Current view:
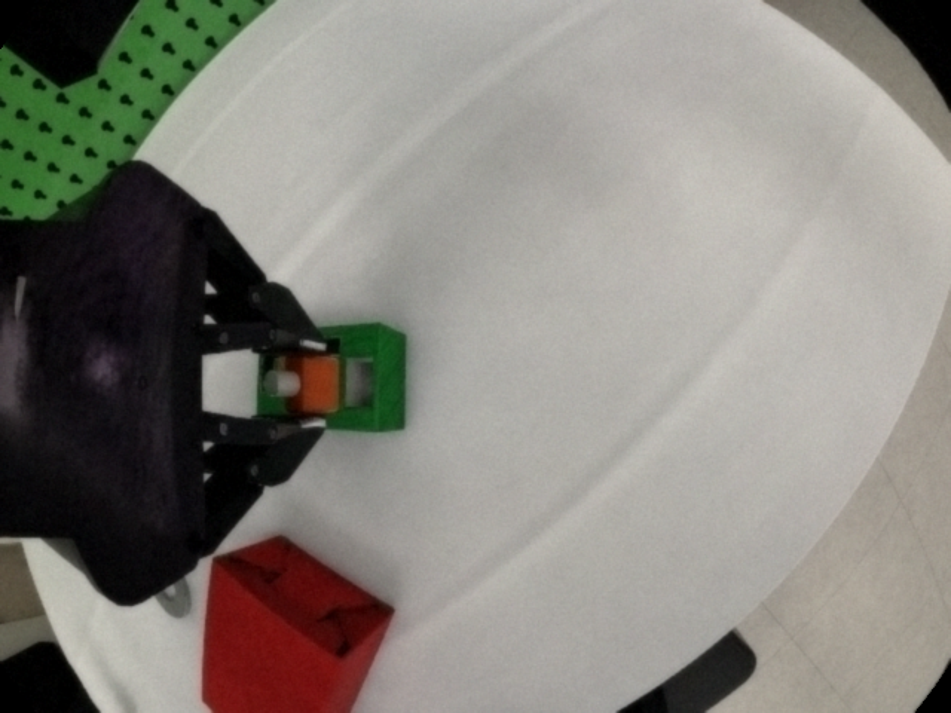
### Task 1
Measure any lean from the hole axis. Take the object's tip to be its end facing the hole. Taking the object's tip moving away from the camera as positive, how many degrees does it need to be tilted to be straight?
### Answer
6.1°

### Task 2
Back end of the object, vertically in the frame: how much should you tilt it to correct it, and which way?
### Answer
4.2°, up

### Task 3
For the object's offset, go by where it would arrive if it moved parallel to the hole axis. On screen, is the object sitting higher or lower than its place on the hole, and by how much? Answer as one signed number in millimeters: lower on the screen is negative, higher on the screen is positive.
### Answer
-3.0 mm
